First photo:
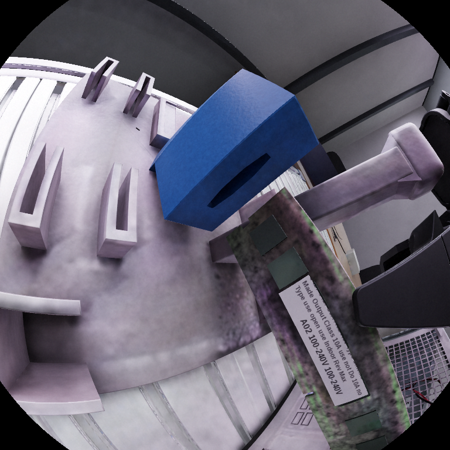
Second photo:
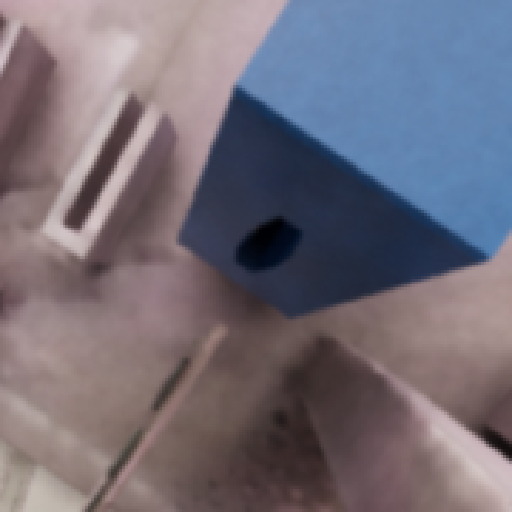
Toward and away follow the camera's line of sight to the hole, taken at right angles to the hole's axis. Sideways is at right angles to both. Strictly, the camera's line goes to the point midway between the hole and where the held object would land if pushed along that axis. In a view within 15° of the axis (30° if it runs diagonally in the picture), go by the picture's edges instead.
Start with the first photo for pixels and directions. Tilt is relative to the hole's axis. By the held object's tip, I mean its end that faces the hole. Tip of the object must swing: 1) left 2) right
2
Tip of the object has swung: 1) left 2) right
1
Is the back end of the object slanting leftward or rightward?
It slants rightward.
